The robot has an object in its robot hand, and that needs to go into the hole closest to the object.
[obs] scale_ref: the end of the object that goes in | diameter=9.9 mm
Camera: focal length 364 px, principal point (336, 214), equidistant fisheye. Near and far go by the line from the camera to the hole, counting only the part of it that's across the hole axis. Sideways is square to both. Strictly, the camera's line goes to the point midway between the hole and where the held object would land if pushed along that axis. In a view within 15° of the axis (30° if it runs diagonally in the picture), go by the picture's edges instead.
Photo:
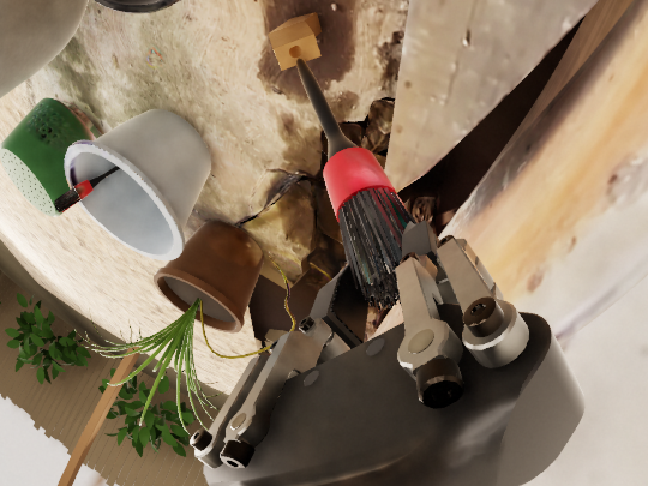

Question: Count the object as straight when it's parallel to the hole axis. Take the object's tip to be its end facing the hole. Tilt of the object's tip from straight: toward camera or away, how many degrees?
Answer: Toward, 4°
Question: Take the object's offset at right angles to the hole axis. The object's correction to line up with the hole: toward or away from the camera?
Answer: Toward
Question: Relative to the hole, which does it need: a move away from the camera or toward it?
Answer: toward
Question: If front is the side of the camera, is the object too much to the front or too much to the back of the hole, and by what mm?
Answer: Too much to the back, 7.2 mm.
